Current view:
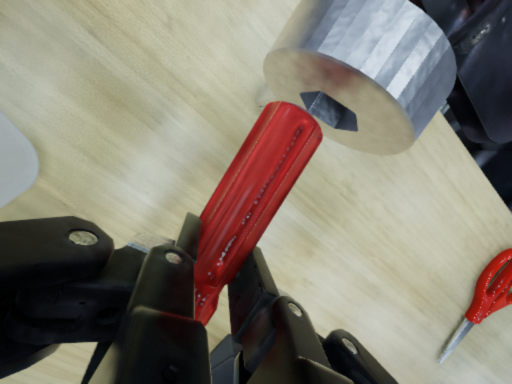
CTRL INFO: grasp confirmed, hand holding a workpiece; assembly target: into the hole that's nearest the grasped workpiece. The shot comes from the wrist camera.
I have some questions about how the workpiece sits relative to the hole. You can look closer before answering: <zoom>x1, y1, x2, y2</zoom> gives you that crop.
<zoom>130, 0, 440, 310</zoom>
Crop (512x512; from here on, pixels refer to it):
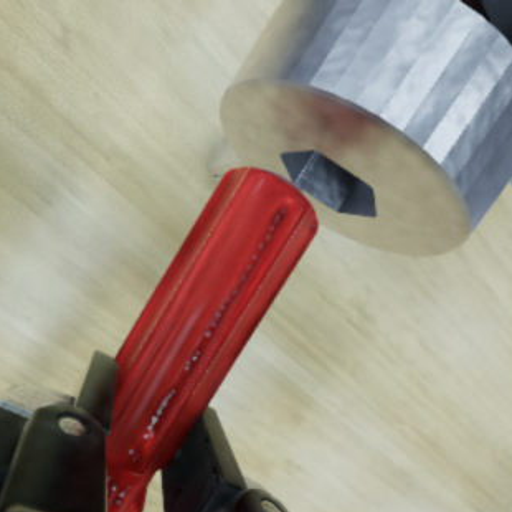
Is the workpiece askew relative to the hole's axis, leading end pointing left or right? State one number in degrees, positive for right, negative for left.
-1
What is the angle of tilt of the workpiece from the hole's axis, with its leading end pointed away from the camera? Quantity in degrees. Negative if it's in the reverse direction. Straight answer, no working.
1
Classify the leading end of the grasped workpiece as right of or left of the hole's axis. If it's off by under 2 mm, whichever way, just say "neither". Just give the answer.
left
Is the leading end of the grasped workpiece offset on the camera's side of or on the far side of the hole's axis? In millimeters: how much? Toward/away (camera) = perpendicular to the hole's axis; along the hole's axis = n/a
2.7 mm to the camera's side
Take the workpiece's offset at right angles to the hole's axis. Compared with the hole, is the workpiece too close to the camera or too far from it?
Too close
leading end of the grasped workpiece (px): (282, 183)
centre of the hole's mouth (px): (327, 185)
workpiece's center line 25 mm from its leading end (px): (231, 266)
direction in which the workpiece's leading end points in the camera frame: [0.52, -0.85, -0.08]
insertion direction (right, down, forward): [0.54, -0.83, -0.10]
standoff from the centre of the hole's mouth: 6.6 mm
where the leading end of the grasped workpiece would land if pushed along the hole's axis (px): (297, 161)
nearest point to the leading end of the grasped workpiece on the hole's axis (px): (313, 207)
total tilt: 2 deg
